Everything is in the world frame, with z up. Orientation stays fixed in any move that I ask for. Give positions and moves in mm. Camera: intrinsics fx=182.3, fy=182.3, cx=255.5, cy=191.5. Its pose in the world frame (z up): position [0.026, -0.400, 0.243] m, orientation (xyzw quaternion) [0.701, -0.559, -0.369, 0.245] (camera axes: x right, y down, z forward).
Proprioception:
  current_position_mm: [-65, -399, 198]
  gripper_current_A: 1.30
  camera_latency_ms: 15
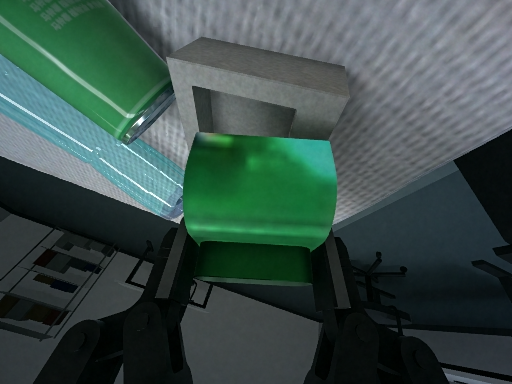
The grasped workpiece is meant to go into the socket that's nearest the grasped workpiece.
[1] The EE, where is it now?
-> [-65, -399, 198]

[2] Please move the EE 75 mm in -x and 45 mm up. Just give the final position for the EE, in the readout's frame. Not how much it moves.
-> [-140, -399, 243]

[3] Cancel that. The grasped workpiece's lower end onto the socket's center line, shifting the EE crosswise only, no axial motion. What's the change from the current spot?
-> [-1, 20, 0]
